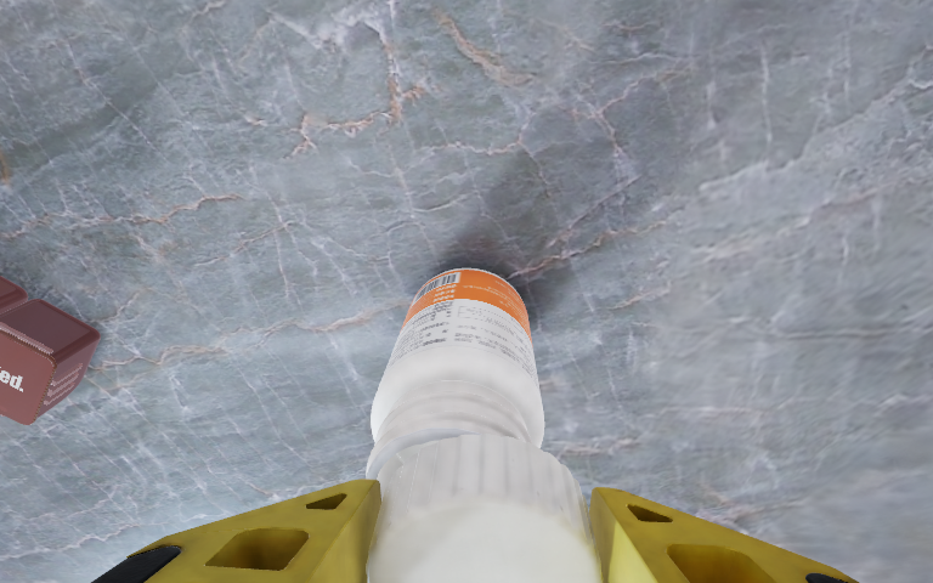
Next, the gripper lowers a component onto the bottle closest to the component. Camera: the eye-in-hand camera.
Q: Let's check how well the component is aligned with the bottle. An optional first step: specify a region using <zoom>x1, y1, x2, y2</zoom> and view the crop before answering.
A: <zoom>320, 163, 740, 583</zoom>
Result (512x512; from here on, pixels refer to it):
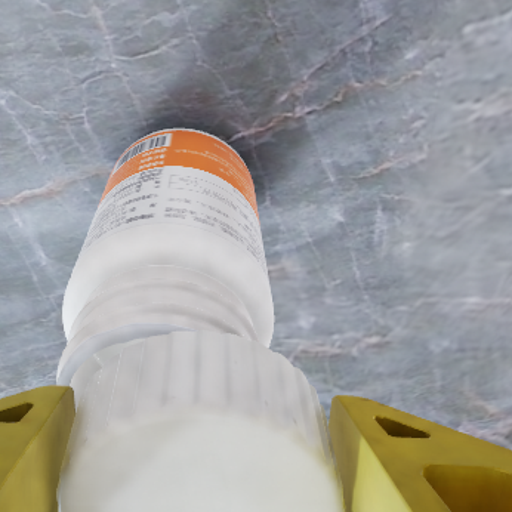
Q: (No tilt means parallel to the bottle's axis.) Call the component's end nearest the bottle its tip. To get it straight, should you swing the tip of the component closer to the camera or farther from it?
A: closer
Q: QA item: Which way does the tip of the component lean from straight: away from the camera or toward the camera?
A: The tip leans 3.7° away from the camera.
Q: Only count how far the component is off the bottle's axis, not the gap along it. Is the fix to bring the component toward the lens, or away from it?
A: Toward the lens, 2.0 mm.
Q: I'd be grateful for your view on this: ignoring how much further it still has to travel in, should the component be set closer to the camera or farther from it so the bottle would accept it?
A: closer
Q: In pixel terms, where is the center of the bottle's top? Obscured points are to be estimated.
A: [158, 409]
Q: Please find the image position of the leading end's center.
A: [200, 432]
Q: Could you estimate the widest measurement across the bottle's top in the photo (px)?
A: 210
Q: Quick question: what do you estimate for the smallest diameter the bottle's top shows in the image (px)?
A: 151
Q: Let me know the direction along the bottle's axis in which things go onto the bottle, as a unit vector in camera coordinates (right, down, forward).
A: [0.05, -0.41, 0.91]
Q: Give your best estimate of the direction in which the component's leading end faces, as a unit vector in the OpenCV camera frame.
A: [0.05, -0.35, 0.94]
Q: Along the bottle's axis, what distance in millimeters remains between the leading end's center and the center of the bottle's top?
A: 2.2 mm
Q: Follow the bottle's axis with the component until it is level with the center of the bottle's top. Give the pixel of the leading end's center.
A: [200, 421]
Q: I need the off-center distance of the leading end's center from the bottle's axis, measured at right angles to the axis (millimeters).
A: 7.6
